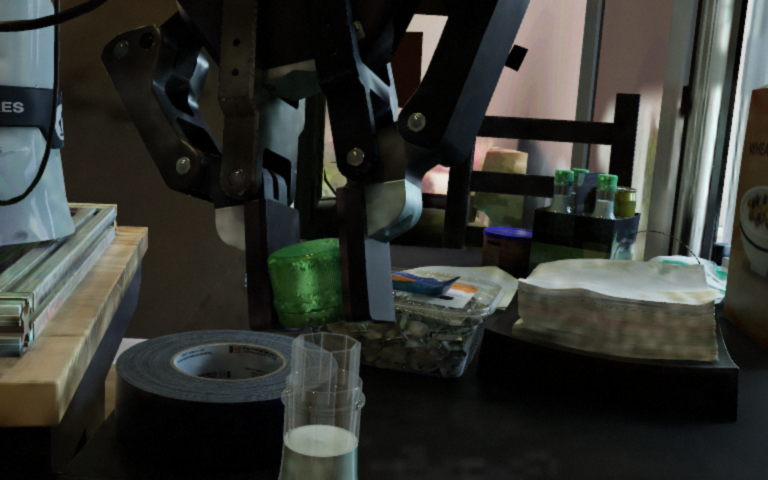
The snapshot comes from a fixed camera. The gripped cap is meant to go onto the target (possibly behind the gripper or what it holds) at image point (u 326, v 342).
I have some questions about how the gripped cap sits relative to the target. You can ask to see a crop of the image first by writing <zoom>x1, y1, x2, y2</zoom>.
<zoom>220, 210, 410, 400</zoom>
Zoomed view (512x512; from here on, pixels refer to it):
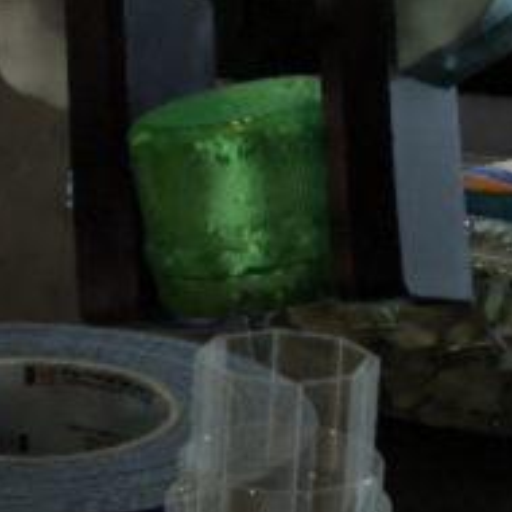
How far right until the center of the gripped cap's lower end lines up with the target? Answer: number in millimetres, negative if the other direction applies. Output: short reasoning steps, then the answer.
Leading end at (276, 279), target at (287, 356)
Gap along the axis ≈ 11.3 mm
Pushed straight on, it lands at (270, 380)
Its miss has a component of 15.7 px left
Scale that way ≈ 9.11 px/mm
Offset = 15.7 / 9.11 = 1.7 mm
Final answer: 1.7
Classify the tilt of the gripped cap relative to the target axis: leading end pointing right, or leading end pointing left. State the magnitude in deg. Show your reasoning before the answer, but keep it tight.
Leading end at (276, 279)
10 mm back along its center line: (258, 189)
If it were straight, that would be at (281, 188)
The difference has a component of 22.9 px left
At about 9.46 px/mm, that's 22.9 / 9.46 = 2.4 mm
Its back end leans asin(2.4 / 10) = 14° that way, so its leading end points right
Final answer: 14 degrees right
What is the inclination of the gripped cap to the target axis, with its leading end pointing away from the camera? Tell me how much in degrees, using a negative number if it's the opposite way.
0
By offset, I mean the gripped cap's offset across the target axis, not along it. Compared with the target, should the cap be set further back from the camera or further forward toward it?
Further back
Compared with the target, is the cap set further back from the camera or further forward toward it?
Further forward
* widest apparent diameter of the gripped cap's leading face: 236 px
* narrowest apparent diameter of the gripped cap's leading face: 61 px
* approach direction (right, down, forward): [-0.07, 0.98, 0.17]
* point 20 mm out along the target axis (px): (297, 182)
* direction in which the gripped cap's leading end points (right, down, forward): [0.17, 0.97, 0.18]
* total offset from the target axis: 9.3 mm
